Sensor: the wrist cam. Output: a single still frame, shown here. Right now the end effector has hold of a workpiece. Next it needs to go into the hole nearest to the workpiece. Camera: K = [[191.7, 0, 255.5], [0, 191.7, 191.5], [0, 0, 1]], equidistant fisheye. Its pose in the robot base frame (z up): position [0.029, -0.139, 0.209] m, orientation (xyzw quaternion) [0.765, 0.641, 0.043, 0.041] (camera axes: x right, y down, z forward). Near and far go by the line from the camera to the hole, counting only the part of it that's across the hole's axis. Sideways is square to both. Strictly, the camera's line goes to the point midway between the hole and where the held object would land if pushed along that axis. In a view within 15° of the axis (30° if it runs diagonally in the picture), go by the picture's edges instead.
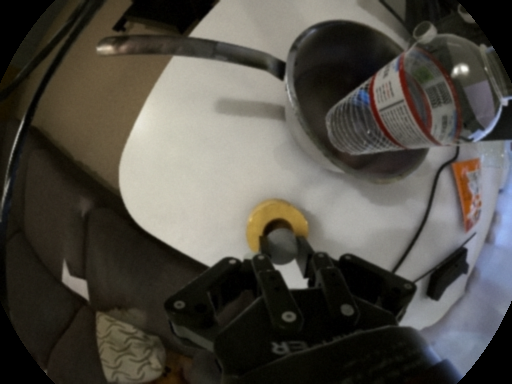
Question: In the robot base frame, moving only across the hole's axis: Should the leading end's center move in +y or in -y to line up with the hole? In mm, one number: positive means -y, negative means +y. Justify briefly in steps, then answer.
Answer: Move right ≈ -0.1 mm, along [-0.19, 0.98, 0.00]
Move away from the camera ≈ -1.0 mm, along [0.98, 0.19, 0.00]
y: -0.1 × 0.98 + -1.0 × 0.19 = -0.3 mm
=> 0.3
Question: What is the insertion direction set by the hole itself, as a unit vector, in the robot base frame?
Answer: [0.00, 0.00, -1.00]
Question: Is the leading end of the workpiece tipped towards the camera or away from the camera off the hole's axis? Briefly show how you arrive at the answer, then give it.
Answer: If it were straight, the workpiece would be seen about 23° from end-on
It's seen about 41° from end-on
Its tail end leans 41 - 23 = 18° away from the camera, so its leading end points towards the camera
=> Towards
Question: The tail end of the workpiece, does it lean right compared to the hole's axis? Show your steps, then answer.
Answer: Leading end at [280, 241]
10 mm back along its center line: [281, 248]
If it were straight, that would be at [282, 245]
The difference has a component of 1.4 px left
At about 1.16 px/mm, that's 1.4 / 1.16 = 1.2 mm
Its tail end leans asin(1.2 / 10) = 7° that way, so its leading end points right
=> No
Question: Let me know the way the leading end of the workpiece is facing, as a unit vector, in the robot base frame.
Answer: [-0.32, 0.06, -0.94]
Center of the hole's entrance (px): [278, 234]
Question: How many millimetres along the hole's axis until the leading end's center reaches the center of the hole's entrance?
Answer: Unclear from this far: roughly 5 to 25 mm. A closer look would help.
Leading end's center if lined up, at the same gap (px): [280, 240]
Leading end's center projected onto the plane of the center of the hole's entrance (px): [278, 235]
